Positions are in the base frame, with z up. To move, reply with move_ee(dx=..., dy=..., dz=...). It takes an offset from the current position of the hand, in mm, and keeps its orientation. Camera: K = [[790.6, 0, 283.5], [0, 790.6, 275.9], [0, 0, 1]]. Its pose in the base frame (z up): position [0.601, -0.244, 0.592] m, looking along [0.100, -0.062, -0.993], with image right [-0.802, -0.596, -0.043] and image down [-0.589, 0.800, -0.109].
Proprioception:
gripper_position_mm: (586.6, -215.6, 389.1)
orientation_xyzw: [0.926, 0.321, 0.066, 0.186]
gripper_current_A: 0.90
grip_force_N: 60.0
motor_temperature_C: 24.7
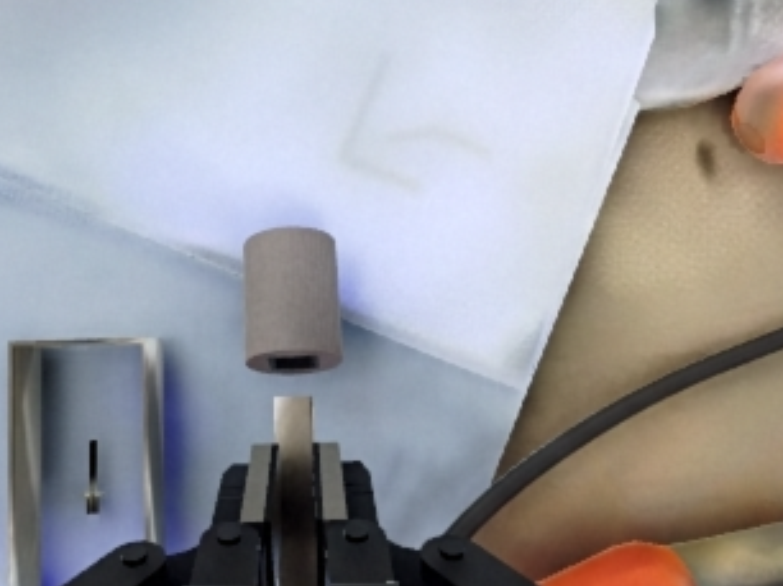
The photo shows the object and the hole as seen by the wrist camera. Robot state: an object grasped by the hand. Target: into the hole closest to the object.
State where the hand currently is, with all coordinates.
(586.6, -215.6, 389.1)
